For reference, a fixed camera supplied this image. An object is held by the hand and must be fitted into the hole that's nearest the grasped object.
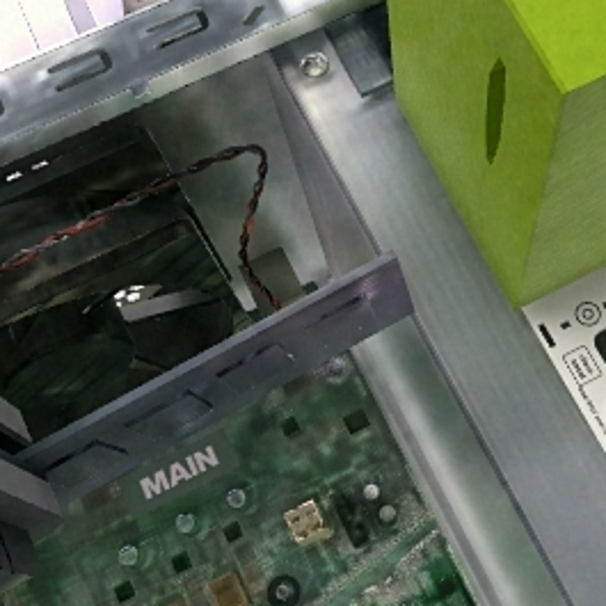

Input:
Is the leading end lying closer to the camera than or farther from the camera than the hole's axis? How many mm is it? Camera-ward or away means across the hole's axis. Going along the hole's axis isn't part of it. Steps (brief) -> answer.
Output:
Leading end at (405, 283), hole at (494, 115)
Gap along the axis ≈ 20.6 mm
Pushed straight in, it lands at (529, 223)
Its miss has a component of 13.1 px farther from the camera
Scale that way ≈ 1.79 px/mm
Offset = 13.1 / 1.79 = 7.3 mm
Answer: Farther, 7.3 mm

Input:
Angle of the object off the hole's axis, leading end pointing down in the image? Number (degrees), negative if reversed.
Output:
-3

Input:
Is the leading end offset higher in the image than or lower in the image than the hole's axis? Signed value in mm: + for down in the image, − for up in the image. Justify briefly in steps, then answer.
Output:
Leading end at (405, 283), hole at (494, 115)
Gap along the axis ≈ 20.6 mm
Pushed straight in, it lands at (529, 223)
Its miss has a component of 112.5 px down in the image
Scale that way ≈ 6.94 px/mm
Offset = 112.5 / 6.94 = 16.2 mm
Answer: 16.2

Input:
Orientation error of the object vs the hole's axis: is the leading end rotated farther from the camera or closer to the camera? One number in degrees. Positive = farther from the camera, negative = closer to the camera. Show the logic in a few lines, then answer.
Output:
If it were straight, the object would be seen about 83° from end-on
It's seen about 87° from end-on
Its back end leans 87 - 83 = 4° farther from the camera, so its leading end points closer to the camera
Answer: -4

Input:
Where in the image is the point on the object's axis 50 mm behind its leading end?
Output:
(93, 453)

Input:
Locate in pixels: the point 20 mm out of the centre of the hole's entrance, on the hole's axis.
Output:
(365, 174)

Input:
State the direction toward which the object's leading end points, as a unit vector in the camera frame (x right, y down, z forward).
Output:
[0.87, -0.48, 0.10]
